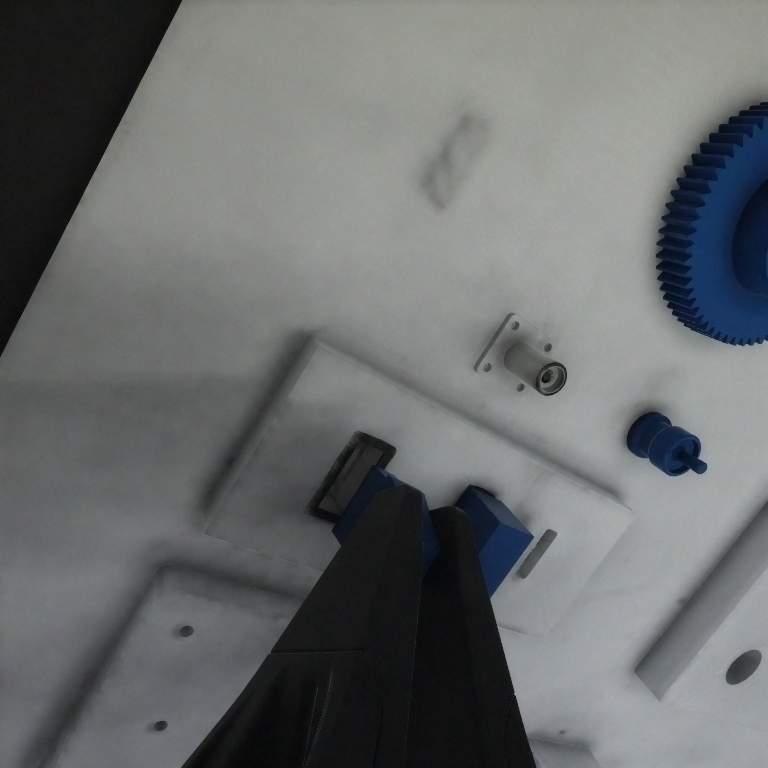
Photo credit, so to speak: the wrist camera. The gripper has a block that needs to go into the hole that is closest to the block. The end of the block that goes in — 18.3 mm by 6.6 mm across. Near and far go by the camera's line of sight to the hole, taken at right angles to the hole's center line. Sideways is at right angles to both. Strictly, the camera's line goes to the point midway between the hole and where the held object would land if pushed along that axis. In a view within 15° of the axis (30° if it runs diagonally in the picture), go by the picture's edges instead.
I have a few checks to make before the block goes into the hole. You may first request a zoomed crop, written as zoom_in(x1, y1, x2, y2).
zoom_in(270, 410, 460, 600)
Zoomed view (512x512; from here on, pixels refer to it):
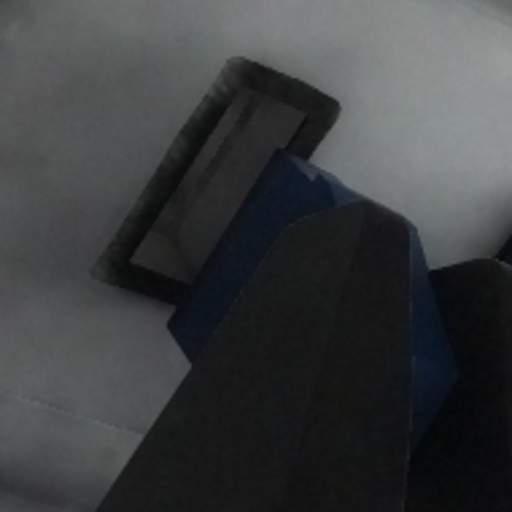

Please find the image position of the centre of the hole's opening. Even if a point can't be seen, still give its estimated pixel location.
(219, 190)

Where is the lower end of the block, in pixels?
(250, 250)

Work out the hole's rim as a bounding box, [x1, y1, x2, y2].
[126, 84, 312, 291]

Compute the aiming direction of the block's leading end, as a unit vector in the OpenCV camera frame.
[-0.39, -0.27, 0.88]

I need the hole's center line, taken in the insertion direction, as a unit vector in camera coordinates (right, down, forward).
[-0.33, -0.38, 0.87]

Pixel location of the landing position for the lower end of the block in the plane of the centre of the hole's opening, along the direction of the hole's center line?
(237, 224)

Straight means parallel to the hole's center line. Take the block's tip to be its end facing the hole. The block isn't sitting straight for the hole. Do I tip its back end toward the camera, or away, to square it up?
Away

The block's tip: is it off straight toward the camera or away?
Away, by 4°.

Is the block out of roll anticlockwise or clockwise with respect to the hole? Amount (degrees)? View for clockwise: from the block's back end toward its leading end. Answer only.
3 degrees clockwise

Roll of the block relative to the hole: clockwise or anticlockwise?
clockwise

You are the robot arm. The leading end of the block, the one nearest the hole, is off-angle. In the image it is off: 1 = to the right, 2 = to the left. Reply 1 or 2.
2

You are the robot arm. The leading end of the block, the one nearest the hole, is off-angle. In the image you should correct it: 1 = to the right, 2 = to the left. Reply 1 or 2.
1

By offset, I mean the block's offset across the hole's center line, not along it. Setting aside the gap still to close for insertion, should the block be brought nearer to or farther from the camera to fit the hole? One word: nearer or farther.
nearer

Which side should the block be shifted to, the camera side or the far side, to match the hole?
The camera side, 4.2 mm.

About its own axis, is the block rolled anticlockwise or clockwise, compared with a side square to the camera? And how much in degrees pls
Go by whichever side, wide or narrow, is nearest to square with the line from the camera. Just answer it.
22 degrees anticlockwise

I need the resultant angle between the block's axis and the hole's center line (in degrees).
7
